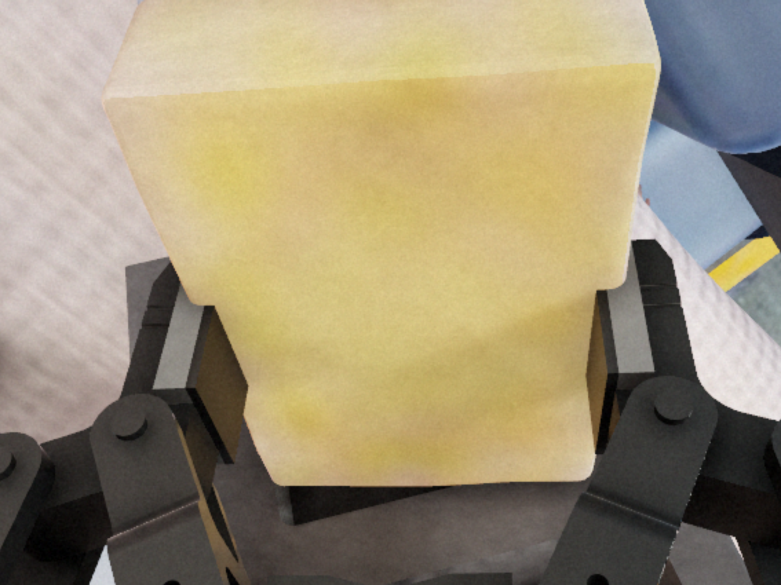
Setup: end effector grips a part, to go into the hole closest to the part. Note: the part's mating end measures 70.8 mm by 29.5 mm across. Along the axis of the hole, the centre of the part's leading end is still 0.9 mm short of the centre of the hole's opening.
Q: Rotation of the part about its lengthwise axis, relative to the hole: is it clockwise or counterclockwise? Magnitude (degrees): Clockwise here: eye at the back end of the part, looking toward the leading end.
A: clockwise, 16 degrees
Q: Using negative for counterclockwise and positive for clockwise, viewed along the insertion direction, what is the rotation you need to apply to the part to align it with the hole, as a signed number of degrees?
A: -16°
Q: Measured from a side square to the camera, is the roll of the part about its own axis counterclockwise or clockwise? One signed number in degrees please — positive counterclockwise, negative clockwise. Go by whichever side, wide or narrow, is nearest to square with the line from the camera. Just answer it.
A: -7
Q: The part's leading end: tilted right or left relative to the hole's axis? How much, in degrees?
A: right, 1 degree
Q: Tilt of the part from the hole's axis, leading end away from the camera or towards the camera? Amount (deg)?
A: away, 1 degree
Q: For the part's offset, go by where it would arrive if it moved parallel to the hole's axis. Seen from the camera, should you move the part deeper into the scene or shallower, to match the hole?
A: Deeper
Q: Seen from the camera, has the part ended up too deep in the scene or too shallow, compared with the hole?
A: Too shallow
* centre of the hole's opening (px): (431, 425)
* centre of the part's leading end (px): (431, 433)
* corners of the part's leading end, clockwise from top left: (288, 387), (580, 378), (592, 486), (273, 492)
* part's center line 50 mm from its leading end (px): (411, 281)
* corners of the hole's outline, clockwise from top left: (260, 406), (561, 333), (614, 444), (281, 530)
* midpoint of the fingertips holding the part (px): (411, 262)
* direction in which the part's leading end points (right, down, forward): [0.09, 0.58, 0.81]
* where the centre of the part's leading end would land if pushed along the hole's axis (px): (431, 436)
